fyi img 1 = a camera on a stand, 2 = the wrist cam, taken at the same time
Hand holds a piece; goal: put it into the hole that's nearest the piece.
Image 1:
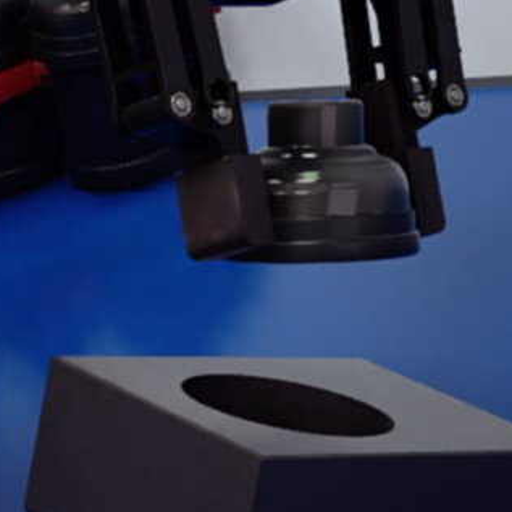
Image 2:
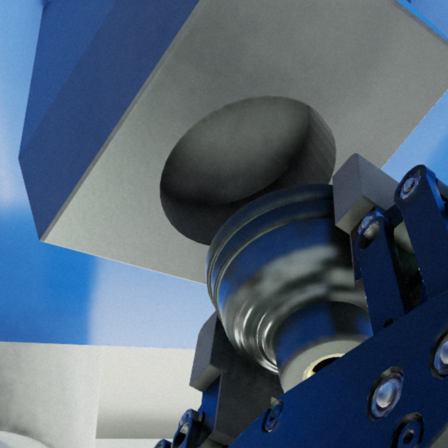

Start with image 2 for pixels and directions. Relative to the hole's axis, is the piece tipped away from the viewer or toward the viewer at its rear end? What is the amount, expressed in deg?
toward, 8°

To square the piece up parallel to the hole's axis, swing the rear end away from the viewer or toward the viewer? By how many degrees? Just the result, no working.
away, 8°

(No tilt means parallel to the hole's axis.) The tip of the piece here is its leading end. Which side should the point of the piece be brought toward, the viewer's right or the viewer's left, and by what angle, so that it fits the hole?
The viewer's left, 11°

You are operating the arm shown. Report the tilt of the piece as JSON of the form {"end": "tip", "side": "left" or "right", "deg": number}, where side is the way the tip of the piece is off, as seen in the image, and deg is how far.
{"end": "tip", "side": "right", "deg": 11}

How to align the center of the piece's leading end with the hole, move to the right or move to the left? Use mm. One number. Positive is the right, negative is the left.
-0.5

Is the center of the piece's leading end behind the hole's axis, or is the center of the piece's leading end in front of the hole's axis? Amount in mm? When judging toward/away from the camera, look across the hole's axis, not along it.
in front, 0.6 mm

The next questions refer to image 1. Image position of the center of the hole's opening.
[288, 404]

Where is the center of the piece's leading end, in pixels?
[318, 255]

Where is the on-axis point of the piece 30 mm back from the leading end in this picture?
[314, 107]

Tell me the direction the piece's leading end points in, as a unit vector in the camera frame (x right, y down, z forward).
[0.02, 1.00, 0.06]

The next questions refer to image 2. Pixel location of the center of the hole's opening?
[252, 177]

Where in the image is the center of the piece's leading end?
[303, 260]

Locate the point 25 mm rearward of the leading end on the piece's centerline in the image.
[326, 348]

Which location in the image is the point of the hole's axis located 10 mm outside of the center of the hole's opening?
[266, 202]

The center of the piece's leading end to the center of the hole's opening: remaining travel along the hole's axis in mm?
31.2 mm

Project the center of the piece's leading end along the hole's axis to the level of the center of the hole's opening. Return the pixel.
[252, 174]

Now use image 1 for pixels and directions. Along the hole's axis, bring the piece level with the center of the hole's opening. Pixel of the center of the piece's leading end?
[289, 404]

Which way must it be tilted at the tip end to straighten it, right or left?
left

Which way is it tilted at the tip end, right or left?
right
